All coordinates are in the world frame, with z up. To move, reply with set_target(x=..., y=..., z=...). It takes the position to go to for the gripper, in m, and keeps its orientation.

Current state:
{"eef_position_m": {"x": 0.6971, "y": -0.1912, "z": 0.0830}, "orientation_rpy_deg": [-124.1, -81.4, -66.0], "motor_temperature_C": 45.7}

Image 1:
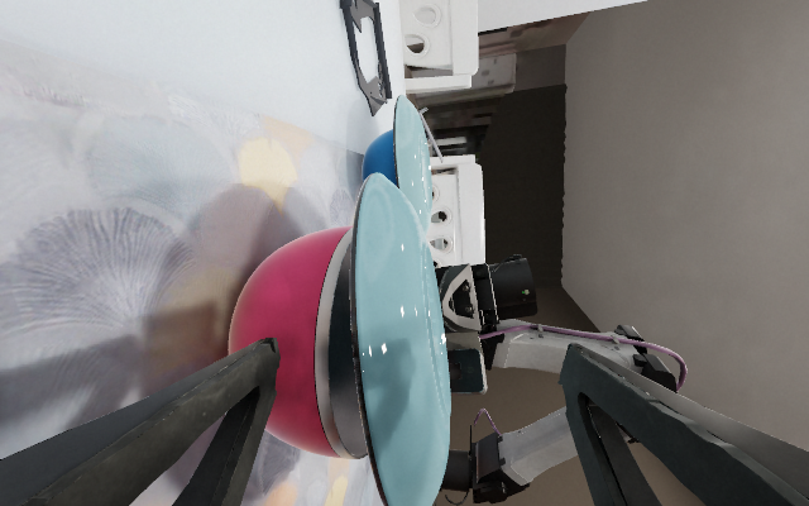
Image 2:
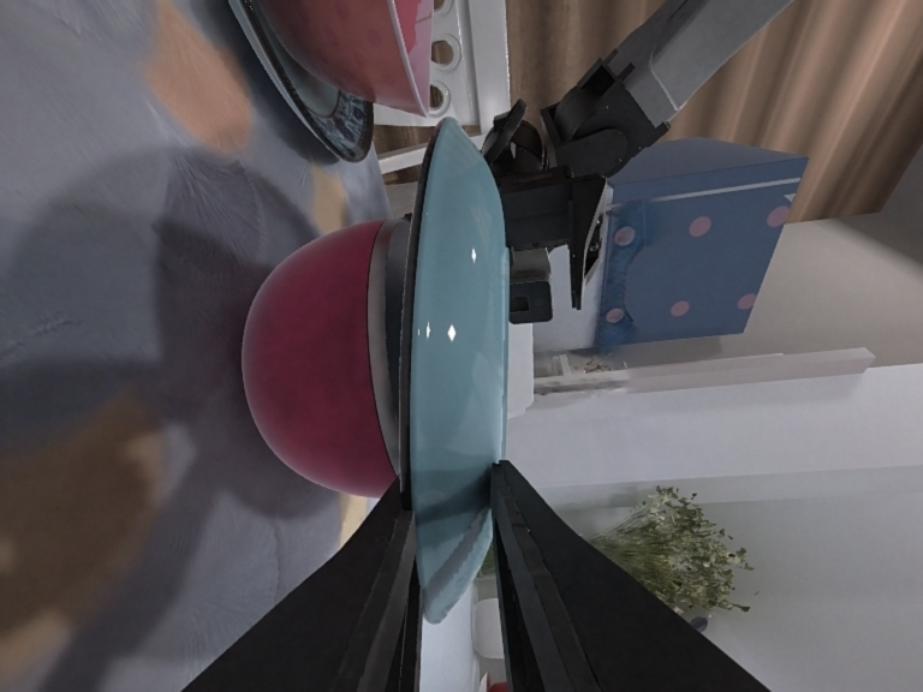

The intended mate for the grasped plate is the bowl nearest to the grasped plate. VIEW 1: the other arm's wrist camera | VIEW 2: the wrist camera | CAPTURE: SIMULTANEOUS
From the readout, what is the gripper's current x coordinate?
0.6971 m
